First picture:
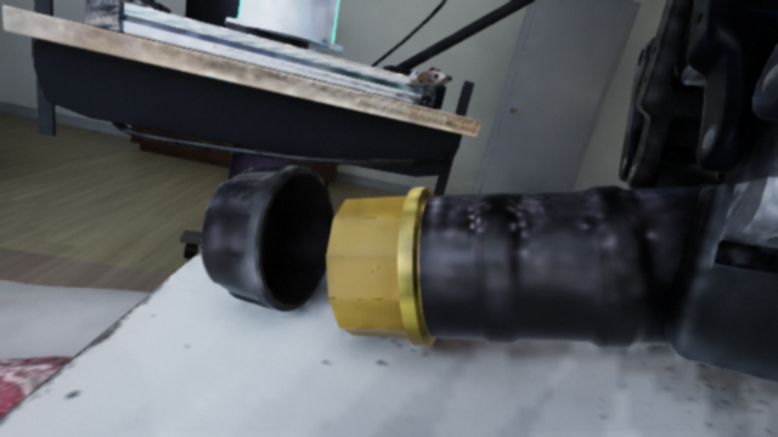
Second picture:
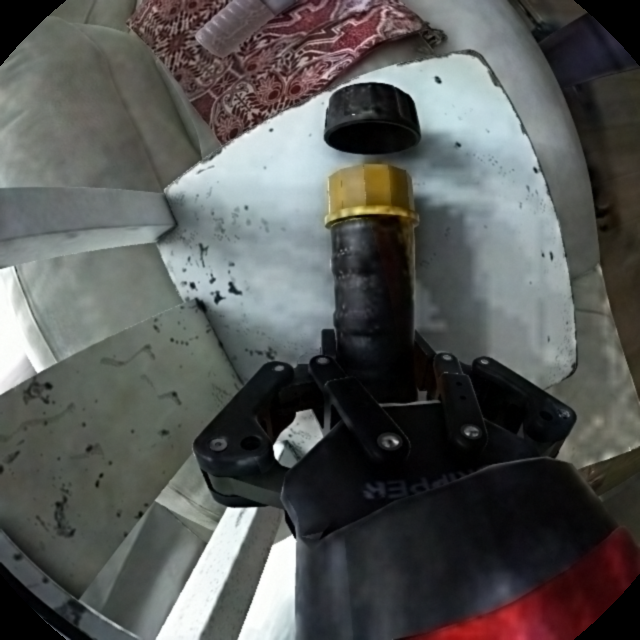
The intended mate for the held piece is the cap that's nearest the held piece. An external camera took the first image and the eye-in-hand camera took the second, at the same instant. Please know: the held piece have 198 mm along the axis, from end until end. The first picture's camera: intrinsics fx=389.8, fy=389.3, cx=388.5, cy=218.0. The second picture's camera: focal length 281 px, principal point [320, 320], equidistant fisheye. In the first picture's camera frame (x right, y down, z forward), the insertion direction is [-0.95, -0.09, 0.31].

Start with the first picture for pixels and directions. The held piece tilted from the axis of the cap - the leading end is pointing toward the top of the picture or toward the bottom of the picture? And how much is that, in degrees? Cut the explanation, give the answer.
Down, 7°
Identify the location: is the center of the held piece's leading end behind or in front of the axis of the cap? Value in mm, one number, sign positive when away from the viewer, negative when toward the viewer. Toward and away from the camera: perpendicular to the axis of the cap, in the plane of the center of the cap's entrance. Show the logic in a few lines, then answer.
The first picture: leading end at [356, 264], cap at [302, 239]
The second picture: leading end at [369, 180], cap at [372, 140]
Let g be the gap along the axis, d the offset away from the first picture's camera, and s the offset downward in the first picture
s ≈ 6.4 mm
In the first picture it looks 18.8 mm out along the axis: 0.87 g + 0.5 d - 0.01 s = 18.8
In the second picture it looks -2.6 mm across the axis (right is positive): 0.94 d - 0.35 s = -2.6
Solving: g = 21.9 mm, d = -0.4 mm
Final answer: -0.4
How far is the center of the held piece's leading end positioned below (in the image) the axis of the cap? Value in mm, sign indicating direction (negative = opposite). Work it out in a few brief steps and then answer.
Leading end at [356, 264], cap at [302, 239]
Gap along the axis ≈ 22.1 mm
Pushed straight in, it lands at [299, 256]
Its miss has a component of 18.0 px toward the bottom of the picture
Scale that way ≈ 2.79 px/mm
Offset = 18.0 / 2.79 = 6.5 mm
Final answer: 6.5
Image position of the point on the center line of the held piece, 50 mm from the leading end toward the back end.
[509, 264]
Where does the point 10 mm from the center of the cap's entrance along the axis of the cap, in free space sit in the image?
[327, 242]
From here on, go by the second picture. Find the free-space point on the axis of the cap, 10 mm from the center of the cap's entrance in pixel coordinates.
[373, 156]
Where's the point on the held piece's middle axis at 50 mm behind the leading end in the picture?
[374, 270]
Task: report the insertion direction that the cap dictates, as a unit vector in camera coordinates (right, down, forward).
[-0.02, -0.97, -0.25]
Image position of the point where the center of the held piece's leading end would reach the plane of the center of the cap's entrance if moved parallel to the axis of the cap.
[367, 144]
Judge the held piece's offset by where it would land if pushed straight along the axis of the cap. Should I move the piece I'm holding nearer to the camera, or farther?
I should move it nearer.
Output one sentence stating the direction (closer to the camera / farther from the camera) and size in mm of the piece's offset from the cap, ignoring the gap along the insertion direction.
The piece is 5.9 mm farther from the camera.
